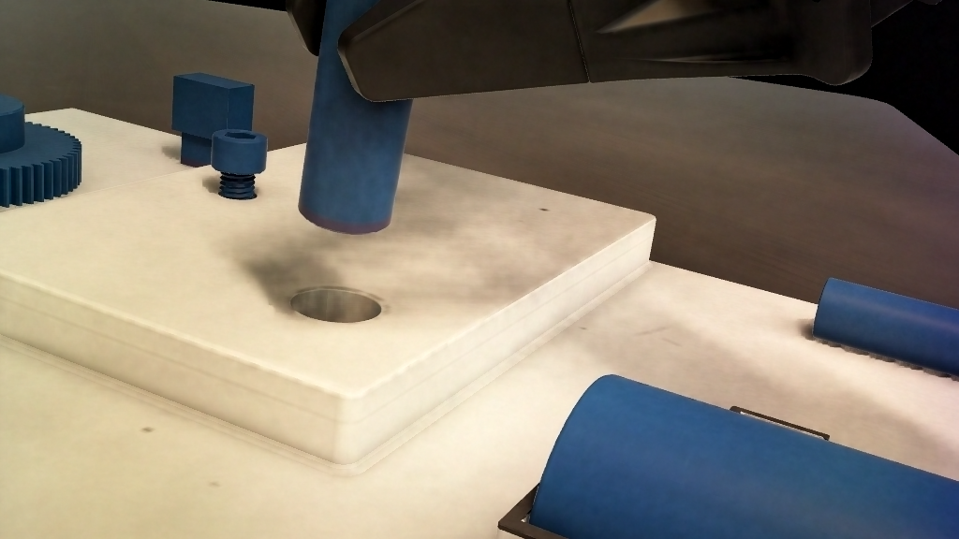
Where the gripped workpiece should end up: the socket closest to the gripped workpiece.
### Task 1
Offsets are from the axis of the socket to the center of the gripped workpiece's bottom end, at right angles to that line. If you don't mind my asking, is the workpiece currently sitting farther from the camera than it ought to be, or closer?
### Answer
closer

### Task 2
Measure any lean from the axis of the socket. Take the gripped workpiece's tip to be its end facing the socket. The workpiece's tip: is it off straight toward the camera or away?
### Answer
Away, by 8°.

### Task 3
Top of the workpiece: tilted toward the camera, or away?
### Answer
Toward

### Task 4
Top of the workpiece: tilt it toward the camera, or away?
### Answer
Away

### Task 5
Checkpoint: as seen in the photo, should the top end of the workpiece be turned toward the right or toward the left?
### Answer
left
